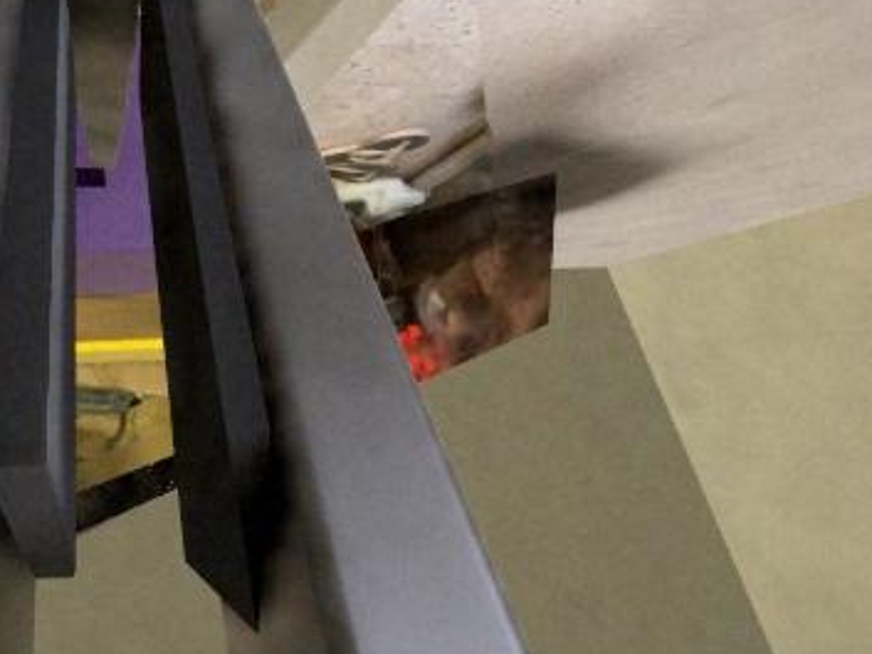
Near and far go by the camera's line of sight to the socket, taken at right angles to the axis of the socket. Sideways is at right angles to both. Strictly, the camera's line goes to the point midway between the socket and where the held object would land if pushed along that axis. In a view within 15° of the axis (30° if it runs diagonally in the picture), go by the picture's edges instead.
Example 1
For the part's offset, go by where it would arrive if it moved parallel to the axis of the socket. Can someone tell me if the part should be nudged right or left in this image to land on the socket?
It should be nudged left.
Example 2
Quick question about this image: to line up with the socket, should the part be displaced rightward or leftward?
It should be displaced leftward.
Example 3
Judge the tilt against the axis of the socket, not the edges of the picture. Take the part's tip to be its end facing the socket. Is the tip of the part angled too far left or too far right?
Too far right
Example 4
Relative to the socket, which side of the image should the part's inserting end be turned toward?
Left
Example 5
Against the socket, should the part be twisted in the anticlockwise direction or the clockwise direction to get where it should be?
anticlockwise
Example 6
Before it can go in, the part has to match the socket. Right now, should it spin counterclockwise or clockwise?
counterclockwise
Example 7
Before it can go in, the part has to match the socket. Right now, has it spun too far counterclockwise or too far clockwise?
clockwise
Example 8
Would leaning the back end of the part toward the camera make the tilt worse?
Yes
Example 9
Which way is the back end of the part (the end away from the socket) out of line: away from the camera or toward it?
Toward it
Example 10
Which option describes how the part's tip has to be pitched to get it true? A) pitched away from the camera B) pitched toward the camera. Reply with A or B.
B
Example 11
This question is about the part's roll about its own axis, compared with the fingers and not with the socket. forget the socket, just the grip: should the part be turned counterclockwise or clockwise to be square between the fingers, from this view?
counterclockwise
